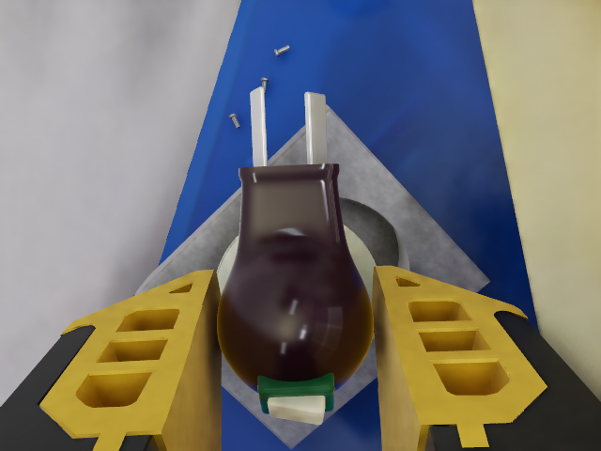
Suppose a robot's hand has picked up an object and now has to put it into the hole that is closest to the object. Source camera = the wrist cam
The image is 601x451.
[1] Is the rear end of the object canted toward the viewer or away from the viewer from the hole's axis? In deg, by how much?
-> Toward, 11.6°
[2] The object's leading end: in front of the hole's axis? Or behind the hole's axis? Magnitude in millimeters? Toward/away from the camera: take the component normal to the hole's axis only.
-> Behind, 2.6 mm
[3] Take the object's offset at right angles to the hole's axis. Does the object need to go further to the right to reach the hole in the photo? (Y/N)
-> Y
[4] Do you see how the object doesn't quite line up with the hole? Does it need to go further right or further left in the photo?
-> It needs to go further right.
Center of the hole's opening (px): (328, 277)
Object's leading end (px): (297, 294)
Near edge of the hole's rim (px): (324, 196)
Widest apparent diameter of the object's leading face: 167 px
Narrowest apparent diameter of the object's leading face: 164 px
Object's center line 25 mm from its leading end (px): (296, 309)
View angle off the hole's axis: 19.0°
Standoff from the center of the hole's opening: 6.4 mm
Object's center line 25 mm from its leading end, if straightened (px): (296, 329)
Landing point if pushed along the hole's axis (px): (297, 286)
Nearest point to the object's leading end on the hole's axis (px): (329, 284)
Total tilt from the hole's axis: 11.6°
